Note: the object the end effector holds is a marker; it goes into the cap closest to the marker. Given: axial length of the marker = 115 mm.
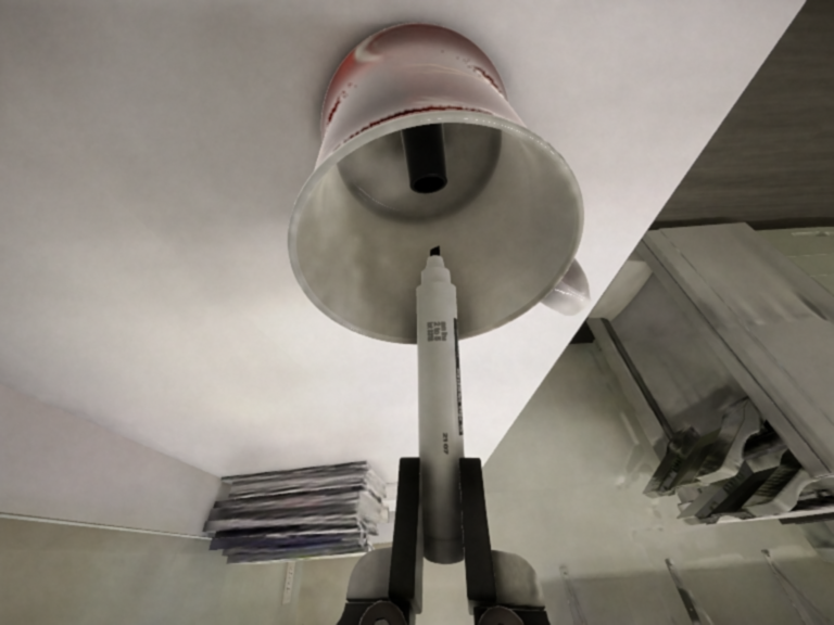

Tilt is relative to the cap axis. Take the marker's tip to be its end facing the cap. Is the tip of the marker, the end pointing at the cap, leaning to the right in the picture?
Yes
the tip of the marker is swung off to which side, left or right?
right
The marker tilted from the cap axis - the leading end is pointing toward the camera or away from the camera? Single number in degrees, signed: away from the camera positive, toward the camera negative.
9
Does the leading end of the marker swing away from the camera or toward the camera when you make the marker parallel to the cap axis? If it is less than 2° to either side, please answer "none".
toward
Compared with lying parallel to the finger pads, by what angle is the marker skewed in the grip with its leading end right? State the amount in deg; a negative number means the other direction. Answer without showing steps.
1
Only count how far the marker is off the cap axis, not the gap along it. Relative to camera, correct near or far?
Near
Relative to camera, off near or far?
Far
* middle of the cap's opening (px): (428, 184)
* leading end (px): (435, 246)
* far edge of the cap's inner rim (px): (429, 192)
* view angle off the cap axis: 61°
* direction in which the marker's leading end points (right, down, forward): [-0.01, -0.96, 0.27]
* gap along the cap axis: 27.1 mm
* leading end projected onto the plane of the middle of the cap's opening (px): (429, 188)
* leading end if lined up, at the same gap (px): (435, 243)
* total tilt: 10°
